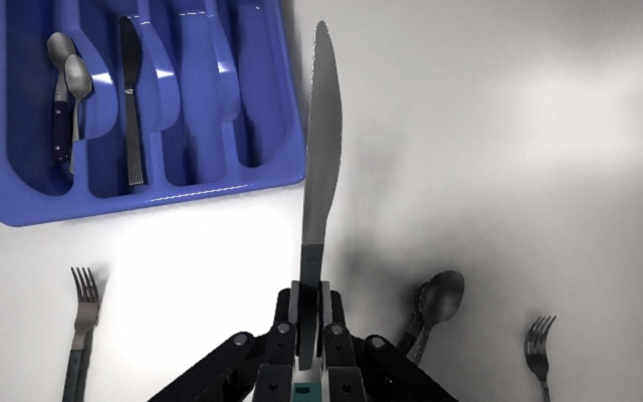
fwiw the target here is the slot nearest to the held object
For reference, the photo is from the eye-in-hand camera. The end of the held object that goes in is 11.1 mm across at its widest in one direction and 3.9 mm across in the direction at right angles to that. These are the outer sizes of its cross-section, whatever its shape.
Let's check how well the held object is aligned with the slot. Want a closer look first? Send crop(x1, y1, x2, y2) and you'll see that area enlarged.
crop(230, 292, 340, 402)
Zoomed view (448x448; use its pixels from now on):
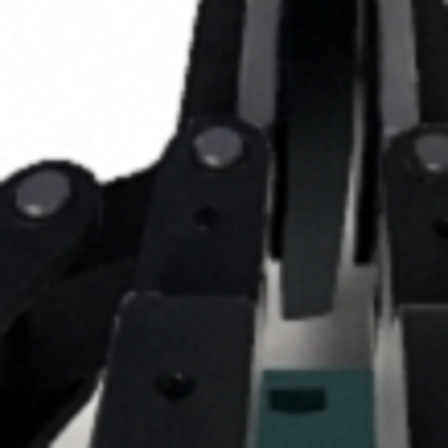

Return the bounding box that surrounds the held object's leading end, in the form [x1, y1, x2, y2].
[280, 300, 332, 324]

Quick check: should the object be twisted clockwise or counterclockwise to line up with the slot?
clockwise

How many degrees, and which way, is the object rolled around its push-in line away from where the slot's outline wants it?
8.5° counterclockwise.

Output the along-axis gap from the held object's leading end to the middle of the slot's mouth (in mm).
29.6

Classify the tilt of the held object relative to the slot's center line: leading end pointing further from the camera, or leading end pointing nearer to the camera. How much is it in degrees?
1.7° nearer

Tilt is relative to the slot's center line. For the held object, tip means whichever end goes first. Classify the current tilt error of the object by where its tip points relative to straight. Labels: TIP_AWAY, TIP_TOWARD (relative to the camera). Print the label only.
TIP_TOWARD

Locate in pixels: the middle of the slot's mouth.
[297, 401]

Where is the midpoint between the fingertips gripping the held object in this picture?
[326, 4]

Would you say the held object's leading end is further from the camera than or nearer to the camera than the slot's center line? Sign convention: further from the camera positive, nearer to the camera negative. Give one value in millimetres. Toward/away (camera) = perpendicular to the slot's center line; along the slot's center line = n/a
-0.7

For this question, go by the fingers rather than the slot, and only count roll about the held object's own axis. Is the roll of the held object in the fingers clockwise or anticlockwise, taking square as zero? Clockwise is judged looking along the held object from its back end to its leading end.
Anticlockwise

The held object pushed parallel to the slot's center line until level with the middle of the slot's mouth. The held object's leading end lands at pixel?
[301, 405]

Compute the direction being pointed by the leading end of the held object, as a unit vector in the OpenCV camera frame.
[-0.07, 0.91, 0.40]

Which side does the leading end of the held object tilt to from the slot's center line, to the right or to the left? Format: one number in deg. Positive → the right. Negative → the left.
-0.4

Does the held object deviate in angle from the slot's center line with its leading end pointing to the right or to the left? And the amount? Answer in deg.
0.4° left

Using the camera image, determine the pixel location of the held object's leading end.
[306, 313]
